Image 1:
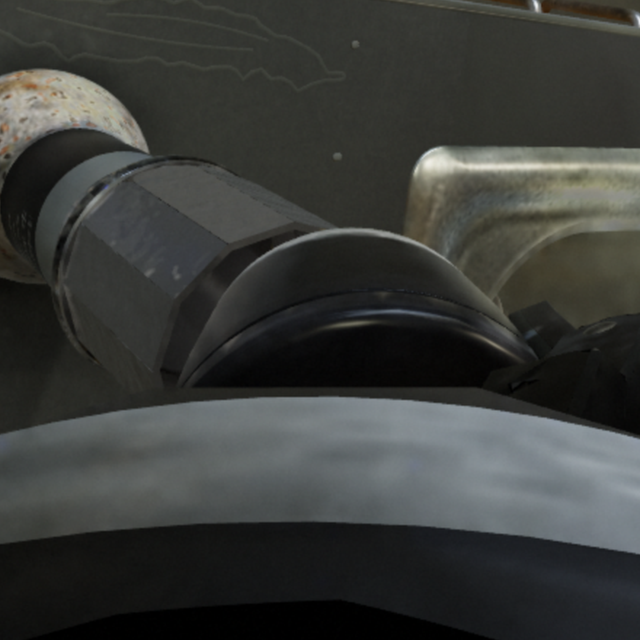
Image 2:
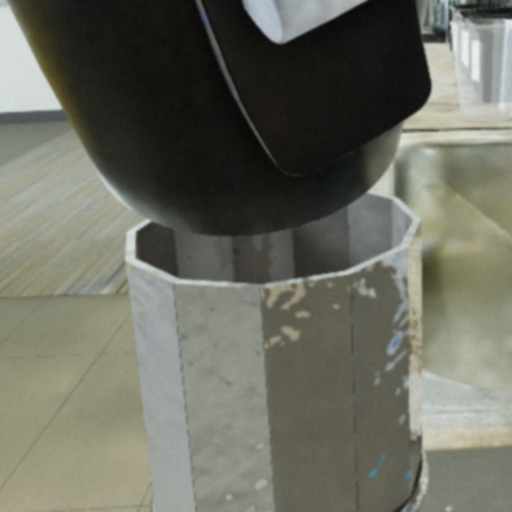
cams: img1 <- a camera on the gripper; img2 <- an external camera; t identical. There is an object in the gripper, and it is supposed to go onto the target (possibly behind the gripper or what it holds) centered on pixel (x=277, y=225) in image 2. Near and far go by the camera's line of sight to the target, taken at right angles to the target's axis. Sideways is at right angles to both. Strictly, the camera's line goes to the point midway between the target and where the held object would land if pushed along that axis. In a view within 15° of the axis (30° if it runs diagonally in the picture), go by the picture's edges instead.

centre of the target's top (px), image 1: (283, 353)
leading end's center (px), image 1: (350, 367)
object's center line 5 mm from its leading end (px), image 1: (352, 379)
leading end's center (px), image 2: (254, 129)
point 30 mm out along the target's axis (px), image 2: (266, 51)
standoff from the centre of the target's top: 16.2 mm
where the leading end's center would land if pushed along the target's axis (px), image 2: (261, 217)
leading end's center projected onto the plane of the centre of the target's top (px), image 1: (304, 334)
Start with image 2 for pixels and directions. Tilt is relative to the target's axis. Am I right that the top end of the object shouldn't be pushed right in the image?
No
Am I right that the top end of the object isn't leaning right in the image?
Yes
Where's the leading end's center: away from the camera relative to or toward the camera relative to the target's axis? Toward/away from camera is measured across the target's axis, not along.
away
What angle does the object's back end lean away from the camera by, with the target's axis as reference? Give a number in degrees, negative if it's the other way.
-28
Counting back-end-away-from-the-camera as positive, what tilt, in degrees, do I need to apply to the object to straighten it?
28 degrees
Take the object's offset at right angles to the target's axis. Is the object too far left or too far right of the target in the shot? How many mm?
Left, 2.6 mm
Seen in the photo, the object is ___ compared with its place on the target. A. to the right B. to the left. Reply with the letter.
B
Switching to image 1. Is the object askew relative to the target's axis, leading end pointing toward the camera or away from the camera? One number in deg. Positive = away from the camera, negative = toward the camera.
22
